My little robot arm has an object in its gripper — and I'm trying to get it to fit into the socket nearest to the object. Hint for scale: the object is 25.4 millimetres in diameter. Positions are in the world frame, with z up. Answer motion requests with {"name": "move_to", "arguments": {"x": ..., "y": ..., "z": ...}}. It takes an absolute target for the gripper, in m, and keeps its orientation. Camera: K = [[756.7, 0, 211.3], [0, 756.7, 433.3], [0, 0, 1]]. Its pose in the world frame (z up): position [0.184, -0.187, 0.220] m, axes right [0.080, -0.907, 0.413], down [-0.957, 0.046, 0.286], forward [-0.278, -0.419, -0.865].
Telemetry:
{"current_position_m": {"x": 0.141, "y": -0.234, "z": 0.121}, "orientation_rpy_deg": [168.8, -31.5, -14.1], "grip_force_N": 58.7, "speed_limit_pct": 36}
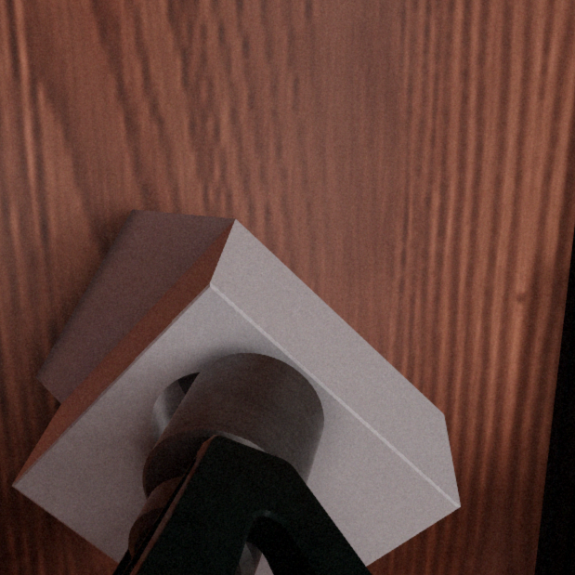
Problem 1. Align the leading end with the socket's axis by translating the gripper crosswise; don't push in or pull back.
{"name": "move_to", "arguments": {"x": 0.132, "y": -0.229, "z": 0.114}}
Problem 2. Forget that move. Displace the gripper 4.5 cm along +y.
{"name": "move_to", "arguments": {"x": 0.141, "y": -0.189, "z": 0.121}}
